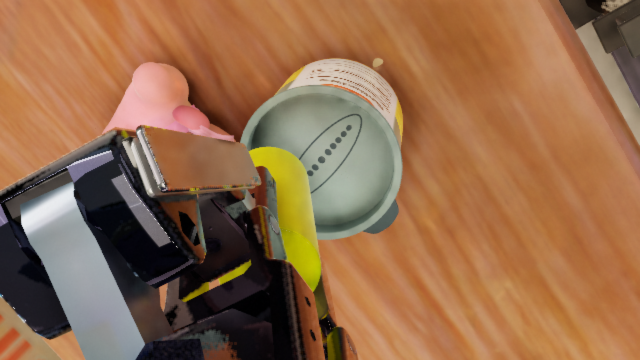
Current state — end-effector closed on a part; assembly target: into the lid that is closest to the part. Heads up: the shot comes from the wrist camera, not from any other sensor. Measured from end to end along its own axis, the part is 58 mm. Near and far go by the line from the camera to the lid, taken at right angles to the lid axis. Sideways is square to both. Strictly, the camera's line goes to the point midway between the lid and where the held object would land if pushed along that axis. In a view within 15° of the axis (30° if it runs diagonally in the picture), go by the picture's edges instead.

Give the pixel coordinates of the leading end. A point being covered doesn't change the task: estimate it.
(268, 183)
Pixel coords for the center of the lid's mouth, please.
(318, 167)
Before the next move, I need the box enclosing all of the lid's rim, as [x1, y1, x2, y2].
[246, 94, 393, 233]
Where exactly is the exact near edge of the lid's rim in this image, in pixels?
(351, 102)
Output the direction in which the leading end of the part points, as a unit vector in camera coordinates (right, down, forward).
[-0.08, -0.42, 0.90]
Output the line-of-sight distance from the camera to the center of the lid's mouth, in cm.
24.4 cm
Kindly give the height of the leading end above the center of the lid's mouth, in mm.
20.8
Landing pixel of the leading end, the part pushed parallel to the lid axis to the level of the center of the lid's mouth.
(280, 162)
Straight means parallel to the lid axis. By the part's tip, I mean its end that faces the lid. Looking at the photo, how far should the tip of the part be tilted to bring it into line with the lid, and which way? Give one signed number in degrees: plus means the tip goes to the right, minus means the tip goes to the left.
13°
